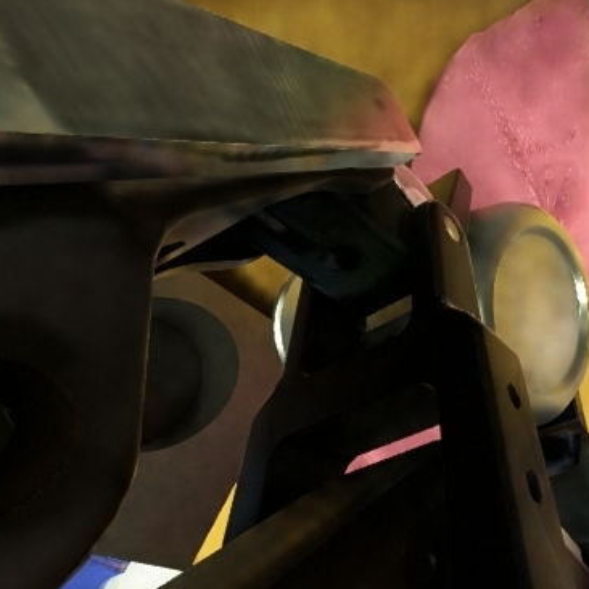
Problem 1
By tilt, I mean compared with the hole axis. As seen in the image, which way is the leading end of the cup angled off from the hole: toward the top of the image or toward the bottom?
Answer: top
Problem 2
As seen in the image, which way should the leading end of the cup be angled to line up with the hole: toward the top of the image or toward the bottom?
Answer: bottom
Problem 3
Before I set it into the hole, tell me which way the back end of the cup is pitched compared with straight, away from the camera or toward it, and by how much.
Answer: Toward the camera by 12°
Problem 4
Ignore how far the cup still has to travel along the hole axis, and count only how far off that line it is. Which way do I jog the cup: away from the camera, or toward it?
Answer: toward
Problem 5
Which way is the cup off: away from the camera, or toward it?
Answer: away
